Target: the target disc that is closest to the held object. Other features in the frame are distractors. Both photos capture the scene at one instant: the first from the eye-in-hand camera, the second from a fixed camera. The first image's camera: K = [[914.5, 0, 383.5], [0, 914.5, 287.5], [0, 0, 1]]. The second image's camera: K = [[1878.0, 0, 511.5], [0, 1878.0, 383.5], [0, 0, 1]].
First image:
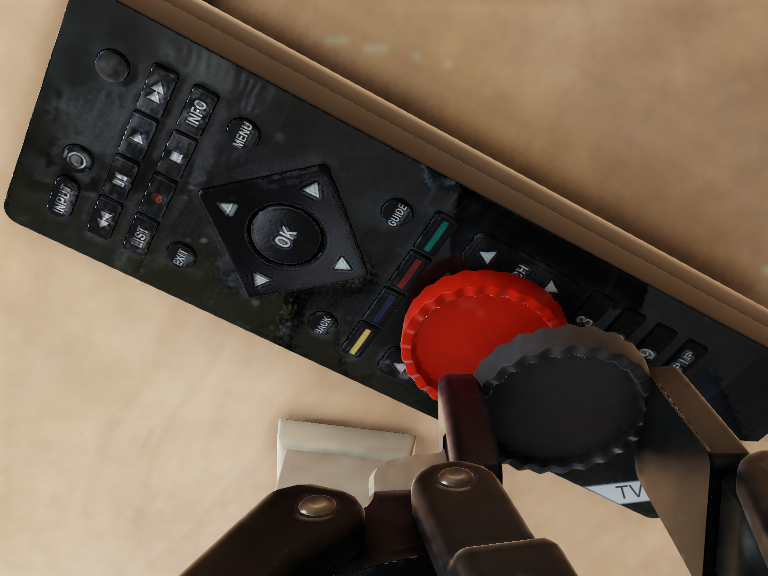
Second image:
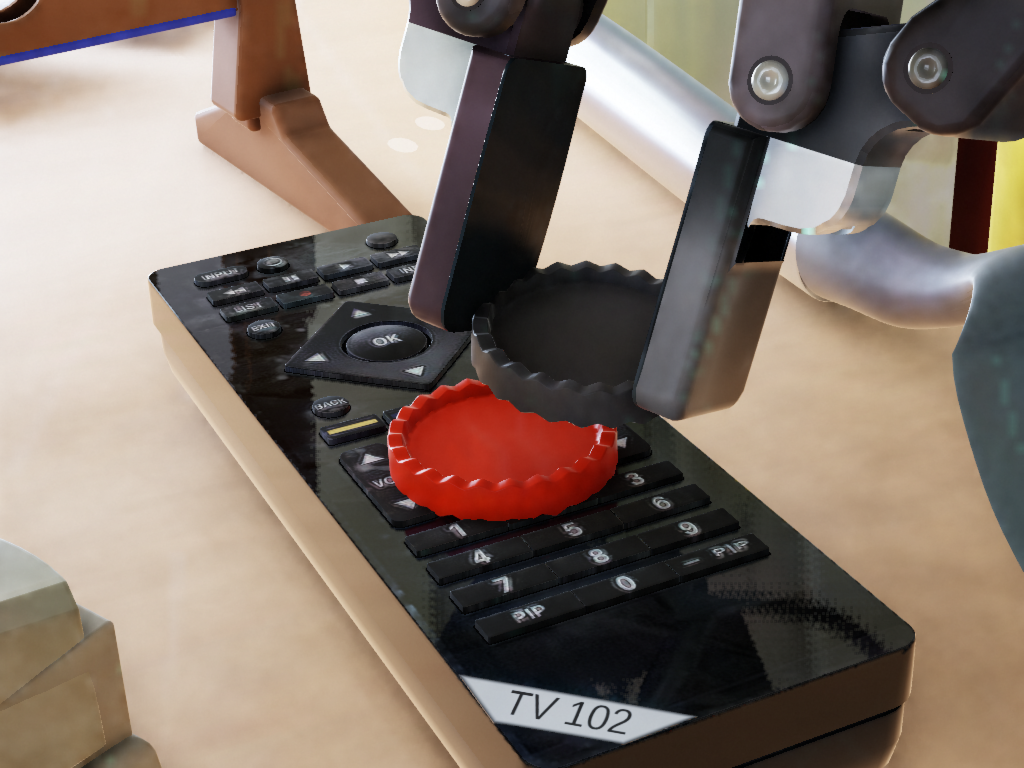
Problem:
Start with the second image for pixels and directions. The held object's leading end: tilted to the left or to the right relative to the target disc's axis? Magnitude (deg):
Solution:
left, 4 degrees

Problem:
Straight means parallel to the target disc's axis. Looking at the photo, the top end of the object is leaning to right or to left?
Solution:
right

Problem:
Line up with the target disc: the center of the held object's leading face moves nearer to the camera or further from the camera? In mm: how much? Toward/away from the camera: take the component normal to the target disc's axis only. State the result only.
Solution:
further, 4.5 mm

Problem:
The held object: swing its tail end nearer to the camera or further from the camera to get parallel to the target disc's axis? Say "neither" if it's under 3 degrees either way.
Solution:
further

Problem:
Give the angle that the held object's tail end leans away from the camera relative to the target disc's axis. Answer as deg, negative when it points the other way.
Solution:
-6
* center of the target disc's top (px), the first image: [484, 354]
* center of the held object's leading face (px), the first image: [556, 389]
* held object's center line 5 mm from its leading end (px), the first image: [560, 410]
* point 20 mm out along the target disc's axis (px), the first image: [482, 429]
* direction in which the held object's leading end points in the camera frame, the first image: [-0.02, -0.65, 0.76]
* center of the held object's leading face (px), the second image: [590, 360]
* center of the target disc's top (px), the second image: [501, 426]
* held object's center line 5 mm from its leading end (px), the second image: [592, 330]
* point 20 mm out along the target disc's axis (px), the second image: [495, 300]
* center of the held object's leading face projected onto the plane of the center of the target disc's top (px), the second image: [592, 439]
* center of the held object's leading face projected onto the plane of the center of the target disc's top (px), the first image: [553, 344]
